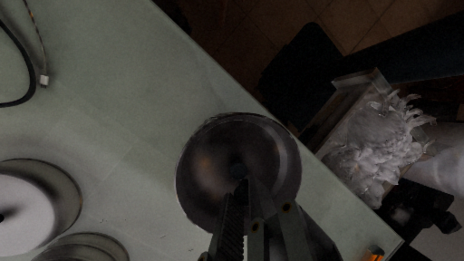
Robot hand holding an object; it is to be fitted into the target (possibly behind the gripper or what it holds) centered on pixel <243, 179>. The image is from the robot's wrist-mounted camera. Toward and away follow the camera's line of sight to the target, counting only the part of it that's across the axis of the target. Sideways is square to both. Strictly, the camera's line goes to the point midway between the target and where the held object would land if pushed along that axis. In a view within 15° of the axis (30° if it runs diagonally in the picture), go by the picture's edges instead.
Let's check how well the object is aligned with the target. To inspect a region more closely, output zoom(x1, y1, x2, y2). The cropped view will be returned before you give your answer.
zoom(100, 1, 360, 261)
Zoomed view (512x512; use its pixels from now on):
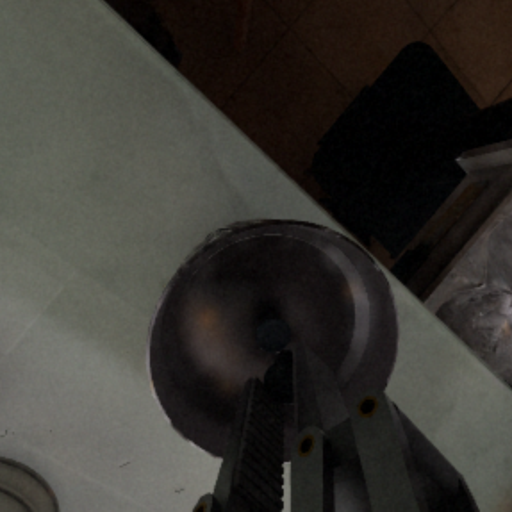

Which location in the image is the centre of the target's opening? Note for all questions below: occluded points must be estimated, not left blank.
(283, 351)

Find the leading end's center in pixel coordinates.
(287, 362)

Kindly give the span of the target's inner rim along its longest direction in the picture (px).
253 px

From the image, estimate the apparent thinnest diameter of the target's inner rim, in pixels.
229 px

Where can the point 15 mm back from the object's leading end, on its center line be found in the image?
(287, 381)

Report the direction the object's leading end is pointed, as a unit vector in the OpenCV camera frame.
[0.07, -0.25, 0.97]

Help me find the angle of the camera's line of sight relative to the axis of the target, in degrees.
30.8 deg

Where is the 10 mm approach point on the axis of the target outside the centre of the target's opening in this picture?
(287, 359)

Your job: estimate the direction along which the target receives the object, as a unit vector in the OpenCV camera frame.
[-0.16, -0.14, 0.98]

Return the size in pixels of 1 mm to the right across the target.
1.7

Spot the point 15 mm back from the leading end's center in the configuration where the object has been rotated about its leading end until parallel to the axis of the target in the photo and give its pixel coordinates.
(295, 378)

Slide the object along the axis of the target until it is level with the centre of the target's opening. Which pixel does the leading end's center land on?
(281, 351)

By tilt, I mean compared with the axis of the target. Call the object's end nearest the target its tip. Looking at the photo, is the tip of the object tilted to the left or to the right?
To the right.

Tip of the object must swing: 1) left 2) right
1
